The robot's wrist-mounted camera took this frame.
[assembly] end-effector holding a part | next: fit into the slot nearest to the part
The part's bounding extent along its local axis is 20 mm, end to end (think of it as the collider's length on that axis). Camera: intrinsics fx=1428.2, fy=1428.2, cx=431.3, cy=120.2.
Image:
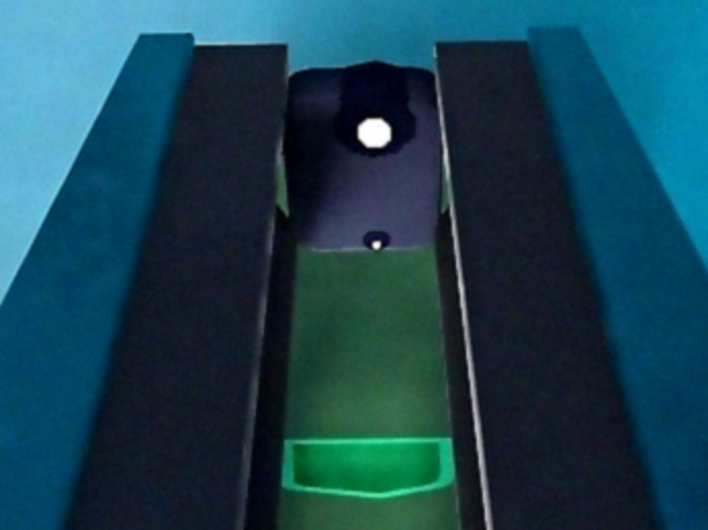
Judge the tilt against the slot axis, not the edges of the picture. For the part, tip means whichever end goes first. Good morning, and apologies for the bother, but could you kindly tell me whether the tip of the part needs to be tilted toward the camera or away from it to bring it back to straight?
Toward

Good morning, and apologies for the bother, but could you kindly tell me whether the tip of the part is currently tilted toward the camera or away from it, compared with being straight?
Away
